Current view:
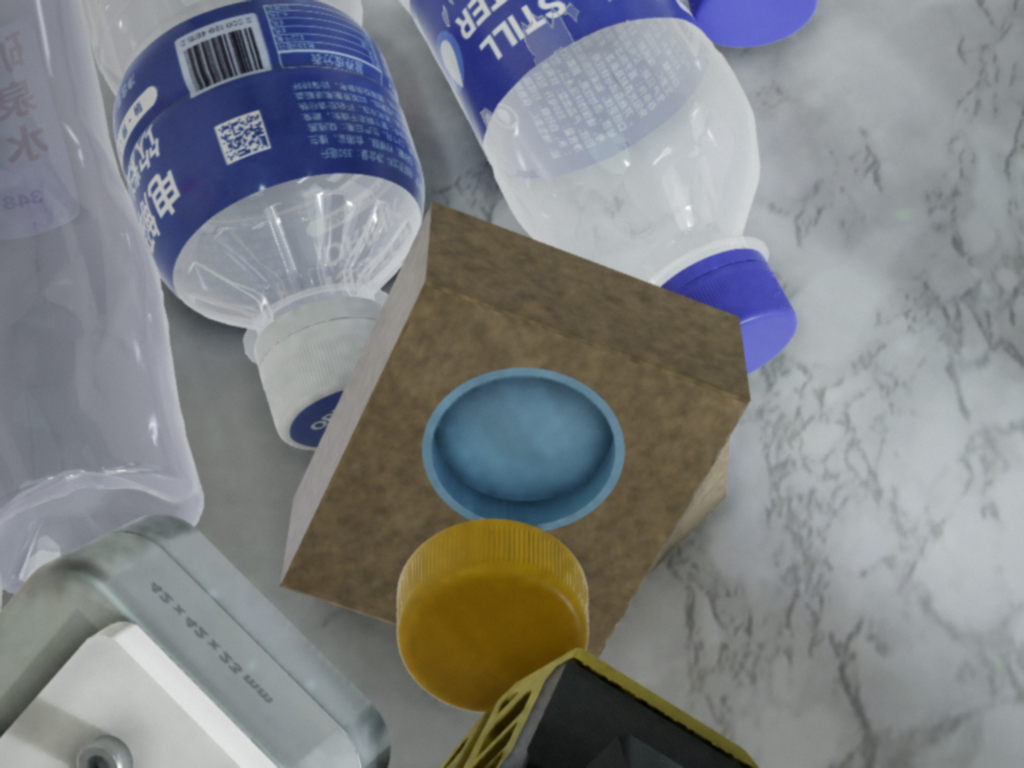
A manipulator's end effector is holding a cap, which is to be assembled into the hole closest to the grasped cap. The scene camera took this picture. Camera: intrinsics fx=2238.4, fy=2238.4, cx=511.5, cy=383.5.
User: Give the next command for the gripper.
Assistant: Swing the cap's back end 3° away from the viewer, pivoting on its leading end. Shift the cap 4.6 mm to the right and 5.8 mm away from the viewer. Then push it straight in.
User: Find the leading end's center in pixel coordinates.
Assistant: (492, 596)
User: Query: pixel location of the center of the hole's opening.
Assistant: (523, 452)
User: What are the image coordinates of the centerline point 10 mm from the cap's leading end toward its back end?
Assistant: (492, 635)
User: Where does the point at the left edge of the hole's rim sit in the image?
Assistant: (431, 450)
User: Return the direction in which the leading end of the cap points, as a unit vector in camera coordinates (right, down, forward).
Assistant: [-0.01, -0.51, 0.86]
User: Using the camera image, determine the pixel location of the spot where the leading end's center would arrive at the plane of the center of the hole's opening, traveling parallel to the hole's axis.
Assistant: (497, 424)
